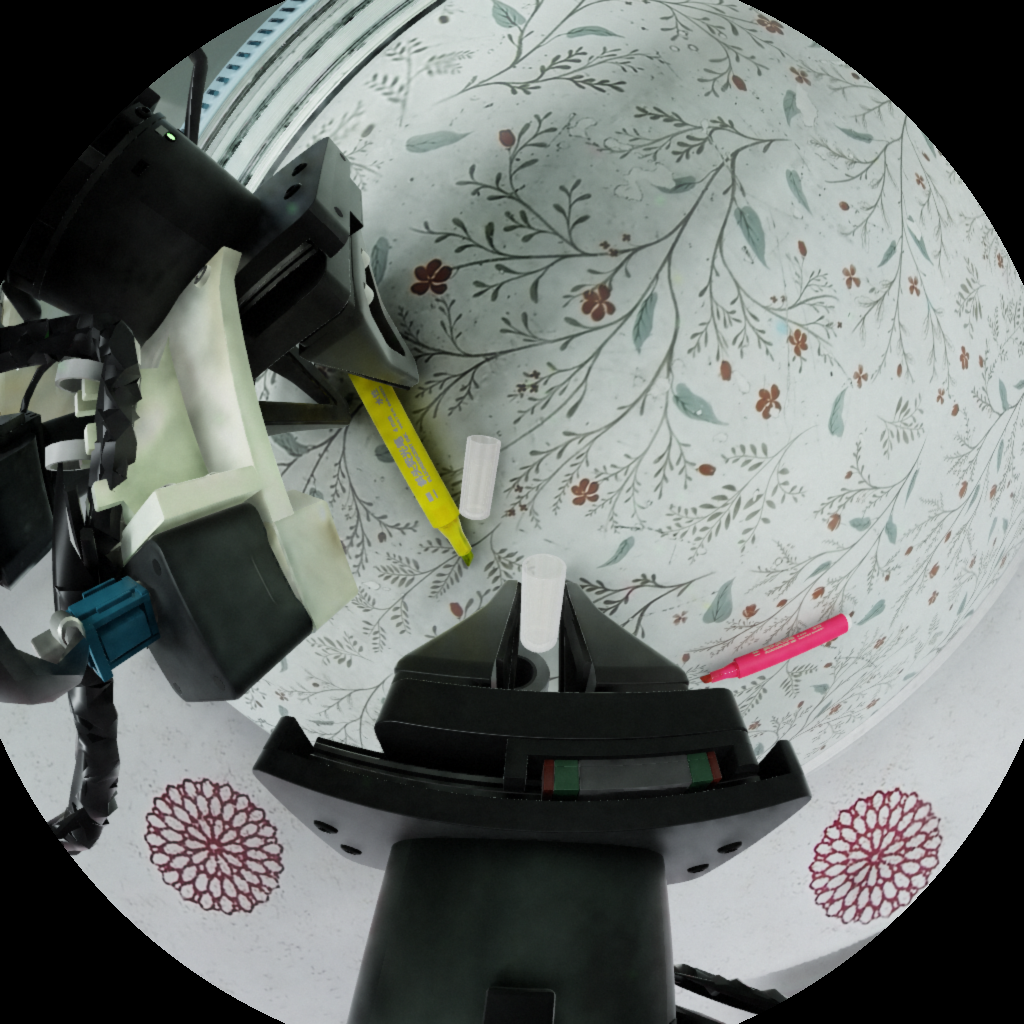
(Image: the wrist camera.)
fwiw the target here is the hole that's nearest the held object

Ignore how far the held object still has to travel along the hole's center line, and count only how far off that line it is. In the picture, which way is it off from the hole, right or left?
right
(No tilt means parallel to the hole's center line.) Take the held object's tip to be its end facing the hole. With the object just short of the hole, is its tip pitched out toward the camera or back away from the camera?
Back away from the camera
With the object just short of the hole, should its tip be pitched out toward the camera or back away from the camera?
Out toward the camera
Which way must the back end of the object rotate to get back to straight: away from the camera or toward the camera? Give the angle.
Away from the camera, 3.1°
